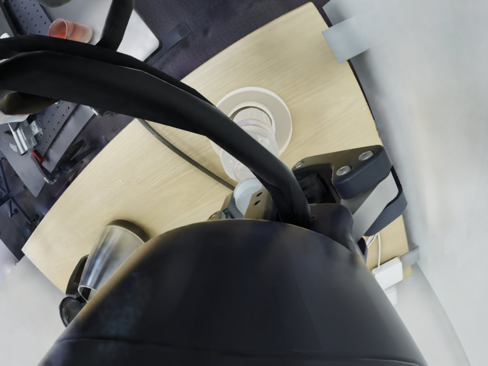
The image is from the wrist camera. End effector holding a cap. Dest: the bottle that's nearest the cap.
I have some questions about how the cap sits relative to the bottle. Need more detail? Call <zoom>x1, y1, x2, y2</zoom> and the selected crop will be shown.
<zoom>200, 120, 300, 220</zoom>
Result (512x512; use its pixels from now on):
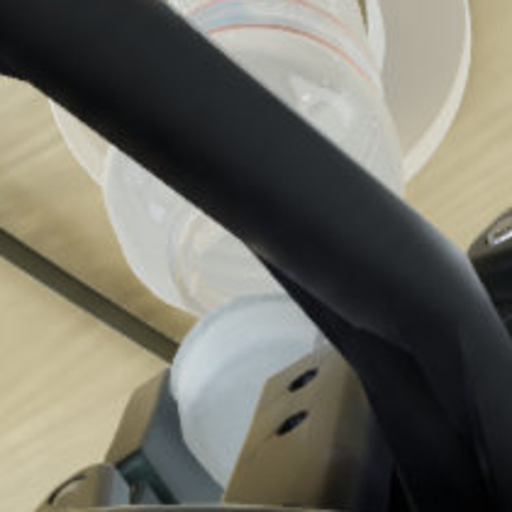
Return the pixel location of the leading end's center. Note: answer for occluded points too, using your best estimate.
(271, 382)
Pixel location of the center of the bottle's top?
(247, 278)
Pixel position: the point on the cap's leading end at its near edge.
(275, 289)
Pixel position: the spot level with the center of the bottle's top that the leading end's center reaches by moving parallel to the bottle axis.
(273, 259)
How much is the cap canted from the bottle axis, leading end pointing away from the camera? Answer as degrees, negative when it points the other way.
+2
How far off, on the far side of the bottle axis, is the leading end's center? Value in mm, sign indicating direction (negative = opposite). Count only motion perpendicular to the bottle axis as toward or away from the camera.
-3.9
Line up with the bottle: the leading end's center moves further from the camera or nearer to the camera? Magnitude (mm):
further, 3.9 mm
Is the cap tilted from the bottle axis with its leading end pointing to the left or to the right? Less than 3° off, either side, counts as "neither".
left
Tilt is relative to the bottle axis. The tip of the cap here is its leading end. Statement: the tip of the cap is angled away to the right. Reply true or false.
false
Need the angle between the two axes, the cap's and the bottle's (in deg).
7°
